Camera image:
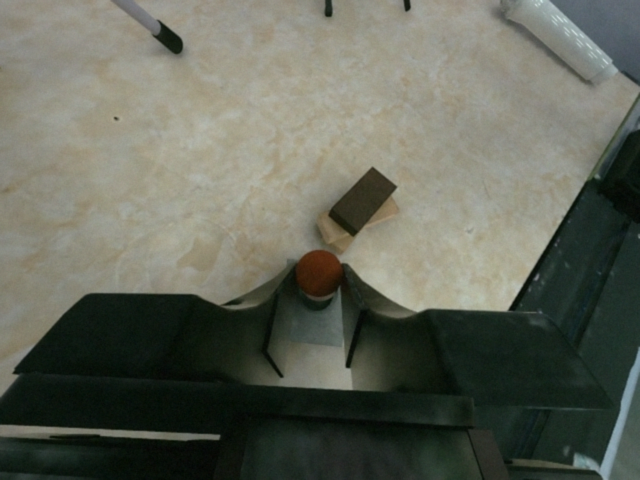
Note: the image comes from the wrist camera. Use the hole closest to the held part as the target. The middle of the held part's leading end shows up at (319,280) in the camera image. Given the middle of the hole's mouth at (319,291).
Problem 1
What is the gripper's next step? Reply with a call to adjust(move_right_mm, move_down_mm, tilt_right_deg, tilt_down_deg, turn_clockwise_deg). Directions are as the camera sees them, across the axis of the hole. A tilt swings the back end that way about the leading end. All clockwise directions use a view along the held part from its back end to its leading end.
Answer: adjust(0.8, 7.0, 9, 4, 0)
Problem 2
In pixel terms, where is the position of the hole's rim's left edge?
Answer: (299,290)
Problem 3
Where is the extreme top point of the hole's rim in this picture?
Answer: (319,271)
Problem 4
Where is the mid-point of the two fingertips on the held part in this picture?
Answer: (319,261)
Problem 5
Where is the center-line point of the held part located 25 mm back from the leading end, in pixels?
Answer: (319,273)
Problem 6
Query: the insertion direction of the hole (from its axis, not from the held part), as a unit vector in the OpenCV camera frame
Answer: [-0.15, 0.29, 0.94]
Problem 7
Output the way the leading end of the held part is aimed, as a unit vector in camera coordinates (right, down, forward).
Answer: [0.01, 0.37, 0.93]
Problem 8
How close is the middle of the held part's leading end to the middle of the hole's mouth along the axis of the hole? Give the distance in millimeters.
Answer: Hard to tell when looking along the axis: about 4 to 21 mm. A look from the side would settle it.
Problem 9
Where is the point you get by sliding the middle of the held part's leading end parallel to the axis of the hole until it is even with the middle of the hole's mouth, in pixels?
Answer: (318,281)
